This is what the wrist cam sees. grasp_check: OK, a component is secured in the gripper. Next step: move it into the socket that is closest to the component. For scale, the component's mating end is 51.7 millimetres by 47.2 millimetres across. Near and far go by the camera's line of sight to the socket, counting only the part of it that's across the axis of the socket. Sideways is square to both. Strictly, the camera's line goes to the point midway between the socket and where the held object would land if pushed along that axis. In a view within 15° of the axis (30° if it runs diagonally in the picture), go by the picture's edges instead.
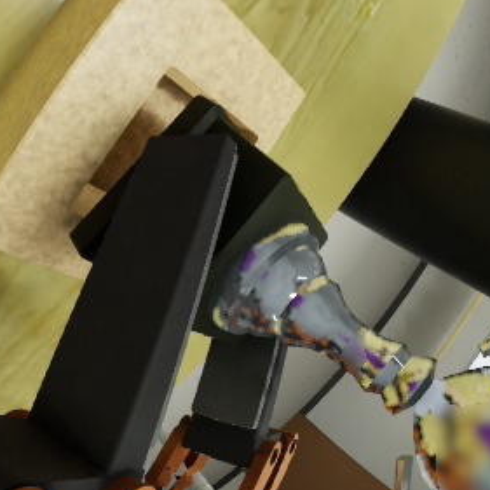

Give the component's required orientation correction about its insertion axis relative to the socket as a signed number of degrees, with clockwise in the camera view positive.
-10.2°

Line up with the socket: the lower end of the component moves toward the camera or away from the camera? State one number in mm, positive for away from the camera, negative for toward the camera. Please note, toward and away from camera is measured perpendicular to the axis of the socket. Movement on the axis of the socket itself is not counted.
+1

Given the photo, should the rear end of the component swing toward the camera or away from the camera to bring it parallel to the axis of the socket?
Toward

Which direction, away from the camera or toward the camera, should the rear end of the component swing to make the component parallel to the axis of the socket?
Toward

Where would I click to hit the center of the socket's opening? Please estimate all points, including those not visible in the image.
(174, 171)

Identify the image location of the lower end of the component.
(179, 204)

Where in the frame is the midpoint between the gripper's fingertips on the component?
(242, 192)

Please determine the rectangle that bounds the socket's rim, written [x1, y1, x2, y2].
[68, 63, 259, 253]

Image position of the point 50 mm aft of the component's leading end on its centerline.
(307, 312)

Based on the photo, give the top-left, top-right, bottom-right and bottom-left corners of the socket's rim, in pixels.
(171, 63), (259, 137), (177, 253), (68, 210)

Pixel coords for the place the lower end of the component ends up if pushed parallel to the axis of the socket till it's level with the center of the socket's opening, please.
(159, 185)

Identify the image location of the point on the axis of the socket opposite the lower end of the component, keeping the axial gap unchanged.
(194, 190)

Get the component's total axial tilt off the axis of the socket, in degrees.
5.5°
